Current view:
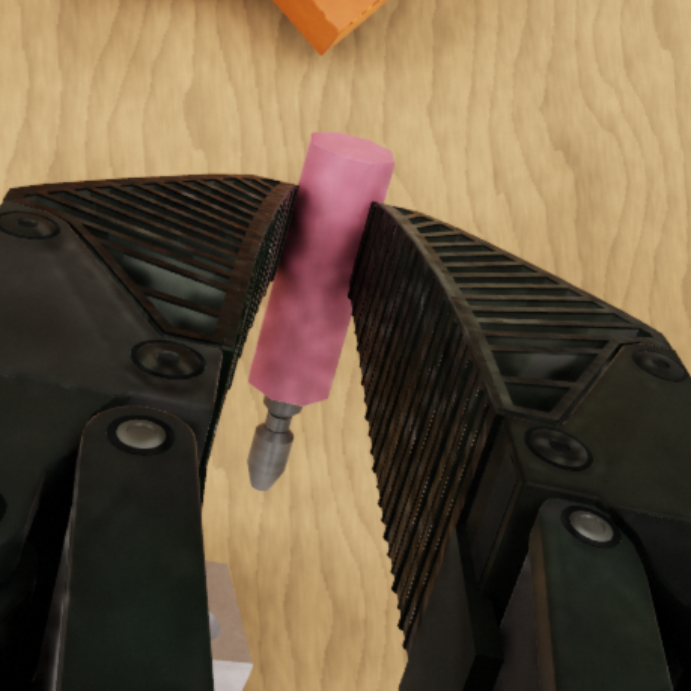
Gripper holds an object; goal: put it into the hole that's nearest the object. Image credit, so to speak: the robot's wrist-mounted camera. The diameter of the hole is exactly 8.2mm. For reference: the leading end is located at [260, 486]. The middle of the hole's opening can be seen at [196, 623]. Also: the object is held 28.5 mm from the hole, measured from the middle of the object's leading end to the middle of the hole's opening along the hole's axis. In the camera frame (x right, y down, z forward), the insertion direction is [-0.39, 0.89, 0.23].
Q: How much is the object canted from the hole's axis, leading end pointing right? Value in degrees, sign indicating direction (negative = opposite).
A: 7.2
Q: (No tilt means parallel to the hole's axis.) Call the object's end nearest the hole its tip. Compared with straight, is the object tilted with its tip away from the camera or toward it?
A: It's tilted with its tip away from the camera.
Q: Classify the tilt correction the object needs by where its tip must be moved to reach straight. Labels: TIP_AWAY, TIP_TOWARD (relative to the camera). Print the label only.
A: TIP_TOWARD
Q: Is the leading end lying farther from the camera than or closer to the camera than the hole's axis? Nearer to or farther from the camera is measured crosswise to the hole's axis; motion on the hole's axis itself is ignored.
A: Closer
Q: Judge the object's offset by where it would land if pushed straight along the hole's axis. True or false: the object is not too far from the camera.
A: True
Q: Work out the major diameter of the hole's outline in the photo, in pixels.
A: 50
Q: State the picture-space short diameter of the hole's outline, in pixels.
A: 34
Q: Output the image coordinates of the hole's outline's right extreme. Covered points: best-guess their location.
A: [219, 633]
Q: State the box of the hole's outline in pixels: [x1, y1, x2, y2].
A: [172, 605, 220, 642]
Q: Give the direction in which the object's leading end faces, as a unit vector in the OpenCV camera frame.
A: [-0.26, 0.93, 0.27]
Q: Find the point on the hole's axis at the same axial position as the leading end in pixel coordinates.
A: [259, 477]
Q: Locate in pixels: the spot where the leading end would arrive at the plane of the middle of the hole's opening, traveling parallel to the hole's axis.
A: [196, 633]
